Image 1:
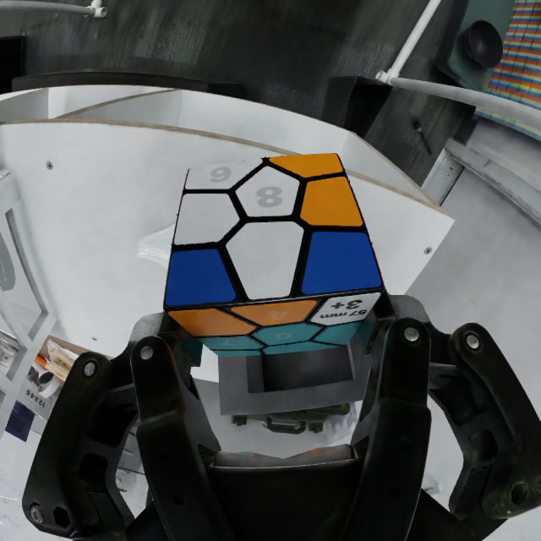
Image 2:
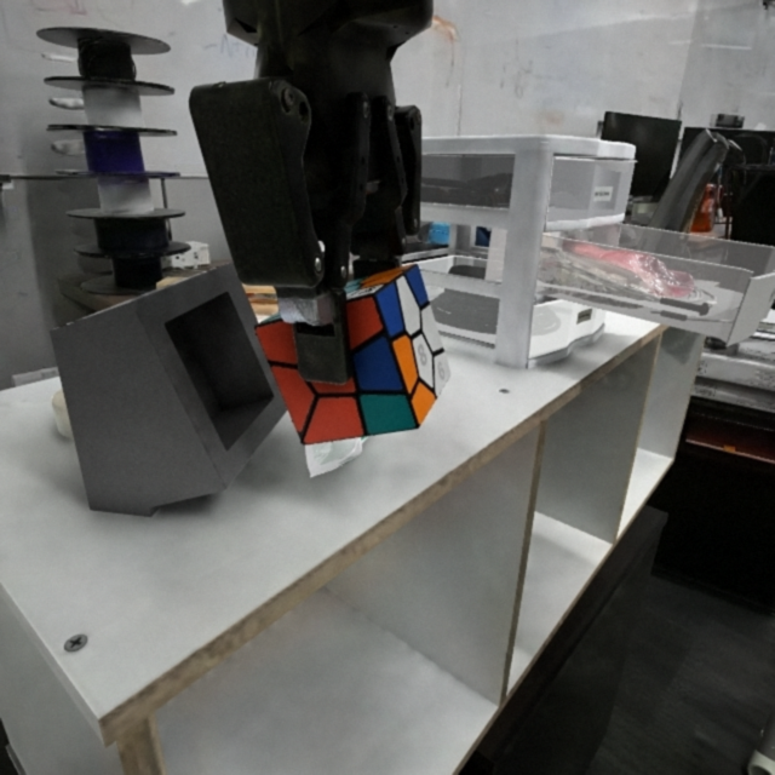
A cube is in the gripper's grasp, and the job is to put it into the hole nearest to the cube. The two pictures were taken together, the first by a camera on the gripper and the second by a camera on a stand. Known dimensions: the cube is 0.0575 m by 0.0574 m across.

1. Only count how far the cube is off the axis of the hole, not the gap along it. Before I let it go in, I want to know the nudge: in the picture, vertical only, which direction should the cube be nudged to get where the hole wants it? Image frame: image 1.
Down

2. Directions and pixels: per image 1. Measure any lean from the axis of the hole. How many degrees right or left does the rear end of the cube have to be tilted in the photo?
10° left.

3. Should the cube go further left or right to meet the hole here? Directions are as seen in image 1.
right

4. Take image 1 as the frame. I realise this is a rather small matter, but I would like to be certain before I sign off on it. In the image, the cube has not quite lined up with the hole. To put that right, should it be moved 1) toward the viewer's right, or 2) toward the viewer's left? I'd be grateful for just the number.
1

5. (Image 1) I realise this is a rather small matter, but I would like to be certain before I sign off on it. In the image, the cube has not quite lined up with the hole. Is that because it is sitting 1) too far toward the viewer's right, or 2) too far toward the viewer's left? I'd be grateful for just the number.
2
